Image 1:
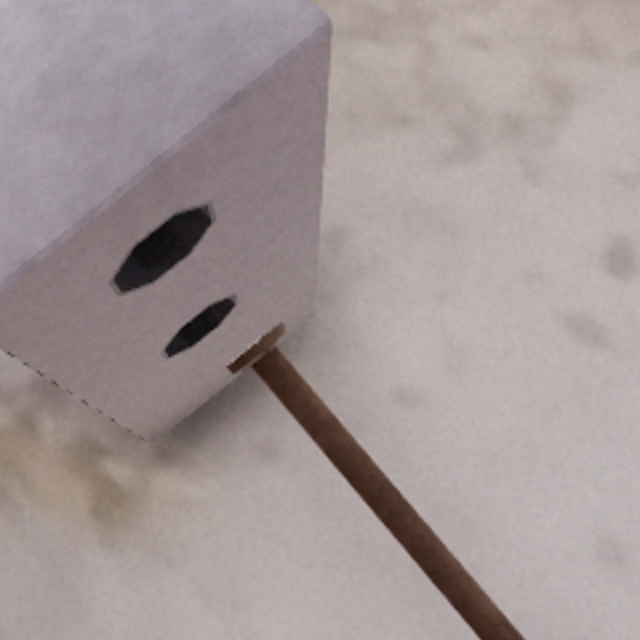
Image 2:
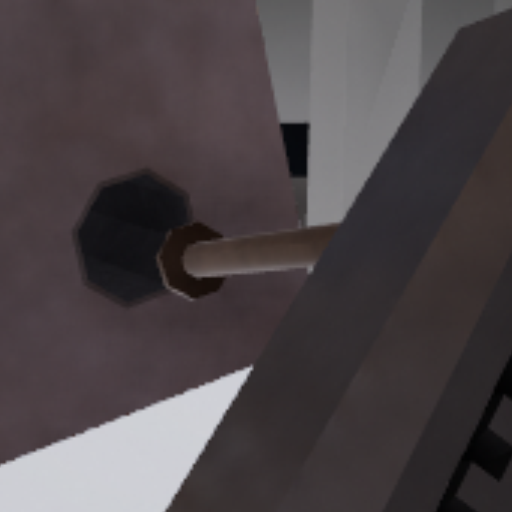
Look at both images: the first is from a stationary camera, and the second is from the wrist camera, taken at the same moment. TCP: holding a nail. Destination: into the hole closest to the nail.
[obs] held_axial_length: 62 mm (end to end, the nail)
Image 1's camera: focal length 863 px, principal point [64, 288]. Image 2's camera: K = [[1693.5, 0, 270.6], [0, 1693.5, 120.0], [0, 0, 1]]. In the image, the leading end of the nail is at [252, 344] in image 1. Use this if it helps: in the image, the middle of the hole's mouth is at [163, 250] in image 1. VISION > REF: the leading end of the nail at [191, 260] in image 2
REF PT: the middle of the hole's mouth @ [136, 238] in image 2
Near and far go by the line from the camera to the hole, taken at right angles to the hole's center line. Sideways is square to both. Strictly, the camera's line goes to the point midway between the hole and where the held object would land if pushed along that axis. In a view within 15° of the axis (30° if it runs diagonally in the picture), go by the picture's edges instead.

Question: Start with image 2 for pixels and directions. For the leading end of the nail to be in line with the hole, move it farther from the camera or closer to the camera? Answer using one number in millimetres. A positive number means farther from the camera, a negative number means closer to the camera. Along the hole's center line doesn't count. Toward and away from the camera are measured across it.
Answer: 0.5
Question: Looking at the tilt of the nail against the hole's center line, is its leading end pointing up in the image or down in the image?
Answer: Down
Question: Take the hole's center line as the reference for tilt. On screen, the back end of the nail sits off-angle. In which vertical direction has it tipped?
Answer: Up
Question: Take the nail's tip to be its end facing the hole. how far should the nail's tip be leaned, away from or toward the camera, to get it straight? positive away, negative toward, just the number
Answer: -8°
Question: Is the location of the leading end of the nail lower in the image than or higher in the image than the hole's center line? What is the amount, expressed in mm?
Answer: 0.3 mm lower
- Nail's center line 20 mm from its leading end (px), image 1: [407, 527]
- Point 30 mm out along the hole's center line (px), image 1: [390, 516]
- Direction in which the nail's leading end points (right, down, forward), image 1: [-0.62, -0.77, 0.16]
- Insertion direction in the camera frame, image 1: [-0.57, -0.73, 0.37]
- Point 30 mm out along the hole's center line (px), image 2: [307, 295]
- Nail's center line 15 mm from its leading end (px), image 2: [268, 251]
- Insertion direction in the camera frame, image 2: [-0.50, -0.08, 0.86]
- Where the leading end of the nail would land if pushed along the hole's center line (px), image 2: [130, 240]
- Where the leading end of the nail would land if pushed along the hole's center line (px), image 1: [168, 246]
